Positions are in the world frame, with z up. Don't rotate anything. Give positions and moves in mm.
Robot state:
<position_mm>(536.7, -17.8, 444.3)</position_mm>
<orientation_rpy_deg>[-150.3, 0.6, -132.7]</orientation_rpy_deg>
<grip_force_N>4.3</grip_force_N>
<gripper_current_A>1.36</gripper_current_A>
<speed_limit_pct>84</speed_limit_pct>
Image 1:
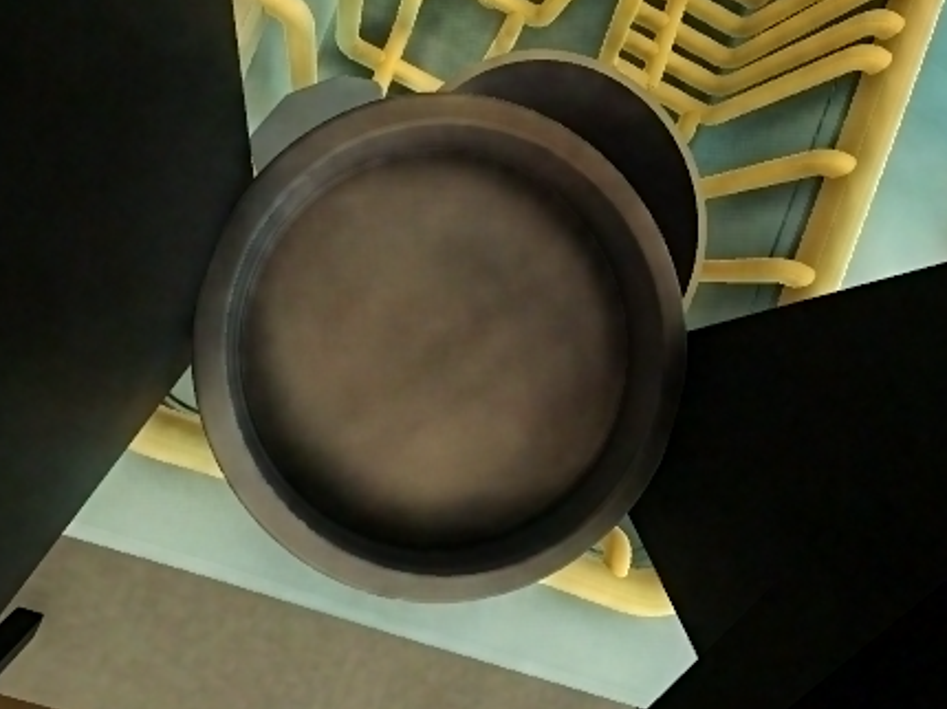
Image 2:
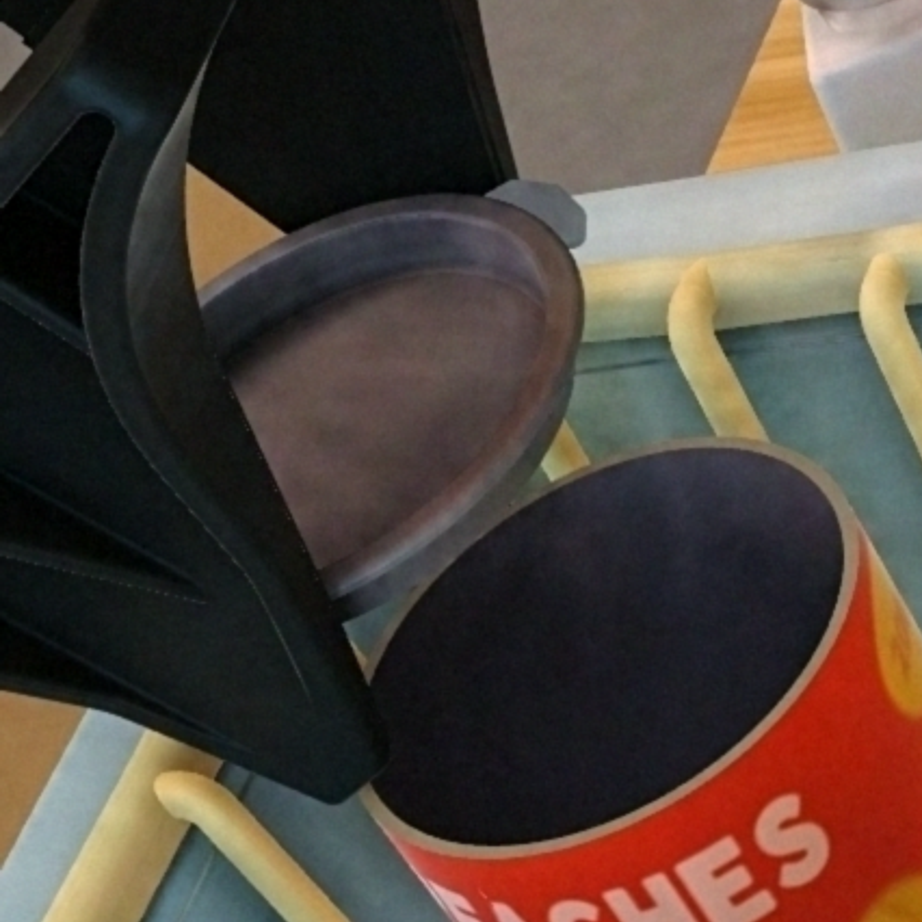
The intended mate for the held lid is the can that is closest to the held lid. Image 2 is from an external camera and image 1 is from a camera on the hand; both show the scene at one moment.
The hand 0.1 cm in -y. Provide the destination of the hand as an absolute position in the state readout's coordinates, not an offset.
(536.7, -18.8, 444.3)
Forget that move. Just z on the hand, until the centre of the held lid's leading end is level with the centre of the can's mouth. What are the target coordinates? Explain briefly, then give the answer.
Now at (536.7, -17.8, 444.3)
Move by (0.0, 0.0, -19.4)
x: 536.7 + 0.0 = 536.7
y: -17.8 + 0.0 = -17.8
z: 444.3 - 19.4 = 424.9
=> (536.7, -17.8, 424.9)
